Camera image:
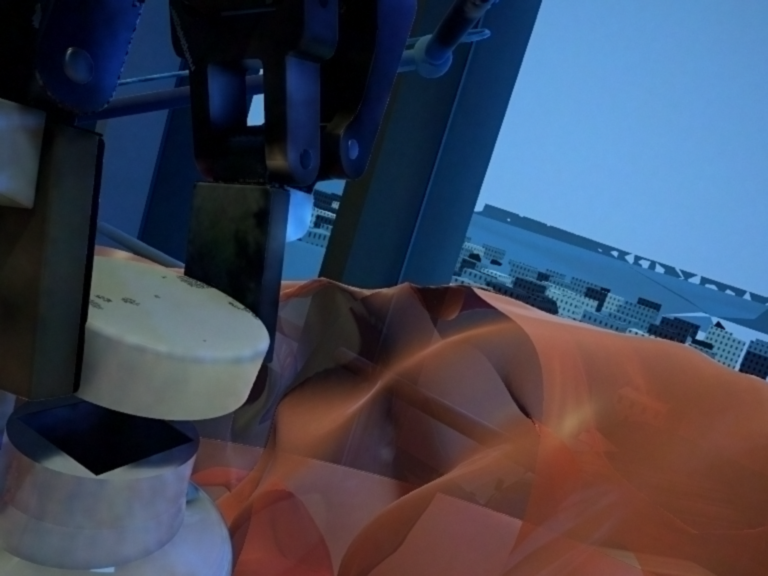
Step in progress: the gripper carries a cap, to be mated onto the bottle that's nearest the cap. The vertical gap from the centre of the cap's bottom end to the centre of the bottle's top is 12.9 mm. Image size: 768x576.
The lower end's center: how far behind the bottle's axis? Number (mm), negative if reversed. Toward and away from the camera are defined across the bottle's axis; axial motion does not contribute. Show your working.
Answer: Lower end at (143, 357), bottle at (110, 428)
Gap along the axis ≈ 12.9 mm
Pushed straight on, it lands at (127, 422)
Its miss has a component of 8.5 px away from the viewer
Scale that way ≈ 2.75 px/mm
Offset = 8.5 / 2.75 = 3.1 mm
Answer: 3.1
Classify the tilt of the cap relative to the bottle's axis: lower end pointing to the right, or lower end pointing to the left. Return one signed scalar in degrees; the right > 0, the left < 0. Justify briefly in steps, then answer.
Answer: Lower end at (143, 357)
10 mm back along its center line: (162, 308)
If it were straight, that would be at (157, 305)
The difference has a component of 5.5 px to the right
At about 6.06 px/mm, that's 5.5 / 6.06 = 0.9 mm
Its tail end leans asin(0.9 / 10) = 5° that way, so its lower end points to the left
Answer: -5
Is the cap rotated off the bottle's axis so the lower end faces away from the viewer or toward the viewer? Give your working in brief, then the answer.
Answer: If it were straight, the cap would be seen about 68° from end-on
It's seen about 65° from end-on
Its tail end leans 68 - 65 = 3° toward the viewer, so its lower end points away from the viewer
Answer: Away
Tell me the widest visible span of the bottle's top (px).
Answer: 196
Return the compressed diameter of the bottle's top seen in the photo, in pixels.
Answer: 89
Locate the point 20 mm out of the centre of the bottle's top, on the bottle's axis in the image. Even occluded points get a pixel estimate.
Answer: (136, 323)
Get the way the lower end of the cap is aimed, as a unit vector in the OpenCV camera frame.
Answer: [-0.40, 0.90, 0.18]
